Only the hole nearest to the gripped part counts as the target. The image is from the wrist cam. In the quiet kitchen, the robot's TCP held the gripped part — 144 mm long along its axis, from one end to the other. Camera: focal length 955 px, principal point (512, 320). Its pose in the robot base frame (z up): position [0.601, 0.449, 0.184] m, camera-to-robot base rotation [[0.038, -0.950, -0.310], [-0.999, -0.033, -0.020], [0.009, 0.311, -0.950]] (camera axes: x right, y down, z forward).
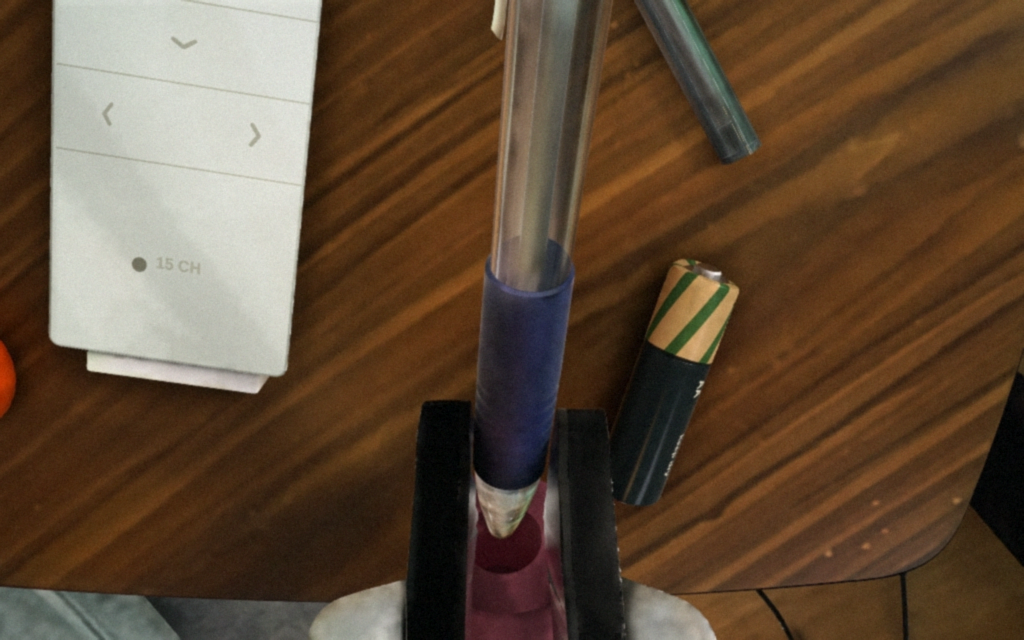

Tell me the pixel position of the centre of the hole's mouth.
(503, 538)
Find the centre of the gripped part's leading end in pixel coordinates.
(501, 528)
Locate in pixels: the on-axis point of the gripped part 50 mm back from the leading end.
(525, 308)
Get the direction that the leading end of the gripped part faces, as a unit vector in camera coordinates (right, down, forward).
[-0.07, 0.70, 0.72]
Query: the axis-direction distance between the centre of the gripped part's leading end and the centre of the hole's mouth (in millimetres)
0.2 mm
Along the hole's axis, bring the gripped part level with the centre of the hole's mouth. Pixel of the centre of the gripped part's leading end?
(501, 529)
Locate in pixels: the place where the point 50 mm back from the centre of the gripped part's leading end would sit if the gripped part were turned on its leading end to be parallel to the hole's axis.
(514, 285)
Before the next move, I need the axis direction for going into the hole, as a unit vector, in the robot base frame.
[-0.92, 0.00, -0.39]
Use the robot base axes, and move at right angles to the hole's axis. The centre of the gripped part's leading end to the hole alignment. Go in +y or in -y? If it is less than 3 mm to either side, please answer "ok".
ok
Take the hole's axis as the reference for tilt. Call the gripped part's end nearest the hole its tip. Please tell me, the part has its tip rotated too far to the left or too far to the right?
Too far to the left.
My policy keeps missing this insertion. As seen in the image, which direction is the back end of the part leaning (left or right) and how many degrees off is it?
Right, 2 degrees
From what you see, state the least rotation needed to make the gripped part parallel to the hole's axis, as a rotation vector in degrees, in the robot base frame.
[-1, 5, 1]
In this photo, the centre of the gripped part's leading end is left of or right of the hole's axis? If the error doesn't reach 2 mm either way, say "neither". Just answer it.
neither
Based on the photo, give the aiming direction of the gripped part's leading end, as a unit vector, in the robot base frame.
[-0.89, 0.03, -0.46]
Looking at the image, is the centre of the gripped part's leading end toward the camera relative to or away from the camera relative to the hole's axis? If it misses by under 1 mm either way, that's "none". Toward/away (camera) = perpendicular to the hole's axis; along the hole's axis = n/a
away
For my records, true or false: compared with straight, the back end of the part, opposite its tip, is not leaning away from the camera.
True
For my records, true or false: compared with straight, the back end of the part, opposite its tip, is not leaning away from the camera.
True
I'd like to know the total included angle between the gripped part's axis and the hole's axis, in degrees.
5°
